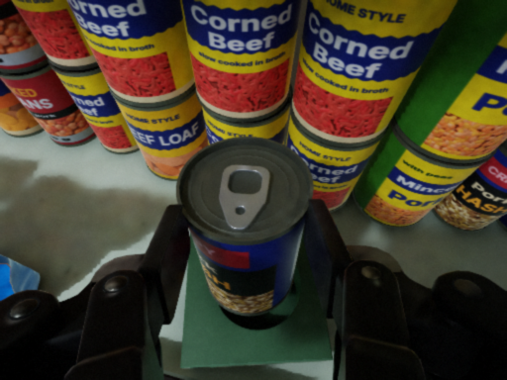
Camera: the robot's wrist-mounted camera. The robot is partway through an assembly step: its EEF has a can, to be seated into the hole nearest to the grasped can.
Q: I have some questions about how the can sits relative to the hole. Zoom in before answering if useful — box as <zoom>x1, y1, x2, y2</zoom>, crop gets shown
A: <zoom>130, 130, 380, 380</zoom>
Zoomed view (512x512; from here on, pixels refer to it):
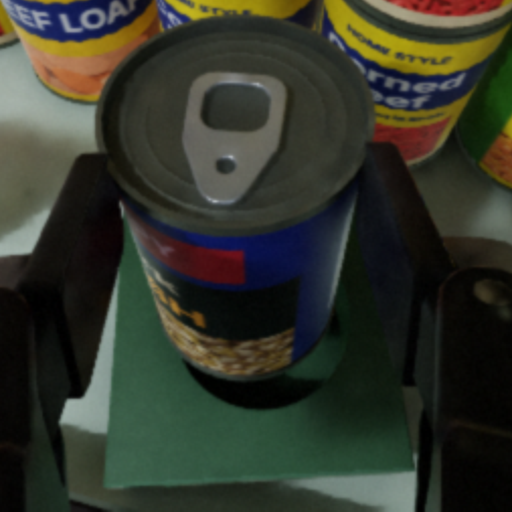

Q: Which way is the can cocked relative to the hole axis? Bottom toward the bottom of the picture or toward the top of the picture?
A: down

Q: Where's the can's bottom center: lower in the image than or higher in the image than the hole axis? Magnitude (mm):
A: higher, 3.3 mm

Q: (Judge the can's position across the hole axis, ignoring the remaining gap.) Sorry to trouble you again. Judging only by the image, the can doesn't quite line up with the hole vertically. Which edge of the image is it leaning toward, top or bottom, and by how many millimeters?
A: Top, 3.3 mm

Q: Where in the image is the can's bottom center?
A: [245, 287]

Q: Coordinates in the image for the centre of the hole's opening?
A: [260, 312]

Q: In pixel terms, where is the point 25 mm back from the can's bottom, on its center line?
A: [243, 247]

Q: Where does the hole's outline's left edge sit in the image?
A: [172, 312]

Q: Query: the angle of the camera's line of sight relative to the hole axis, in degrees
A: 14°

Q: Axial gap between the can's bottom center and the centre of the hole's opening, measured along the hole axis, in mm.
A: Can't tell exactly from nearly end-on: about 11 to 32 mm. A side view would settle it.

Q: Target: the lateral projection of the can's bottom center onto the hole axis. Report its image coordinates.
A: [260, 298]

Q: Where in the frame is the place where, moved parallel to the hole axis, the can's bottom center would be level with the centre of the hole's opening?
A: [246, 301]

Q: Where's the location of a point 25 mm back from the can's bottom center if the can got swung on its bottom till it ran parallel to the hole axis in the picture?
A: [243, 259]
